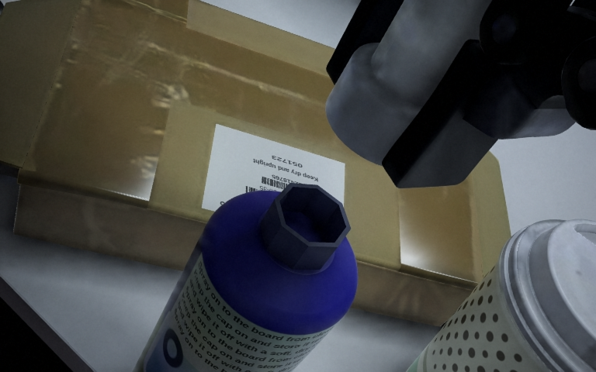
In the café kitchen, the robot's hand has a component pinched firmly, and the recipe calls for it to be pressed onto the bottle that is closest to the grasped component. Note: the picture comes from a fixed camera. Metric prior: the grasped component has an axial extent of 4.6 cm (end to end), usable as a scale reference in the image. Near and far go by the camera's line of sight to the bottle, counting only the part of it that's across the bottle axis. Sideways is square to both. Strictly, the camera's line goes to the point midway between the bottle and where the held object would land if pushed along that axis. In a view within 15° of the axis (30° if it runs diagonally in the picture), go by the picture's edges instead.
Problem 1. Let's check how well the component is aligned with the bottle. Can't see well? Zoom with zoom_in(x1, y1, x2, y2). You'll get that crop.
zoom_in(220, 0, 570, 350)
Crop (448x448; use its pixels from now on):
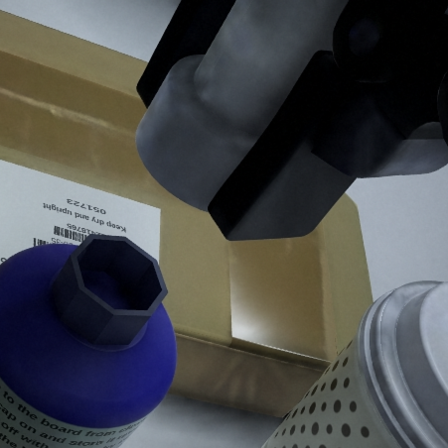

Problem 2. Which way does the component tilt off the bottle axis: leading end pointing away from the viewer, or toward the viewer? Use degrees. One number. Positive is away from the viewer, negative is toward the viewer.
+1

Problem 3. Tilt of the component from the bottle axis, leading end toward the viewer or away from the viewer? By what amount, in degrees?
away, 1 degree

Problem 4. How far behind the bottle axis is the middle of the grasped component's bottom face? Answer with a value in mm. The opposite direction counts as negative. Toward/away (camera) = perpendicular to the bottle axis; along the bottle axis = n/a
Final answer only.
+2

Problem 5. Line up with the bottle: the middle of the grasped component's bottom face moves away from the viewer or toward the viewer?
toward

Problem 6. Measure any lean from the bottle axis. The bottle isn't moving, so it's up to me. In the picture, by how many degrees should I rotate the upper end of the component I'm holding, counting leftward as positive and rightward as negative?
-2°

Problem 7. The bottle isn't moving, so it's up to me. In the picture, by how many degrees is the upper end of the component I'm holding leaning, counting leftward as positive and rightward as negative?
2°

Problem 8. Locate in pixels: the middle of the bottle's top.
(119, 273)

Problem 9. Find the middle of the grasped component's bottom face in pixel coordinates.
(204, 161)

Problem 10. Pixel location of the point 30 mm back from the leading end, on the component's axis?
(283, 34)

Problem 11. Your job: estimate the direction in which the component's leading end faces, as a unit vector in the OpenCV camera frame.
[-0.34, 0.63, 0.69]

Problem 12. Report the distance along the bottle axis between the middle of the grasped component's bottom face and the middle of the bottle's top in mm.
35 mm

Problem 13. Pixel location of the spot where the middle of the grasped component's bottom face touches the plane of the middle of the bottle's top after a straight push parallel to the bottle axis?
(128, 271)

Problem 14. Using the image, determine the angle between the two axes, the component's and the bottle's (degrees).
3 degrees
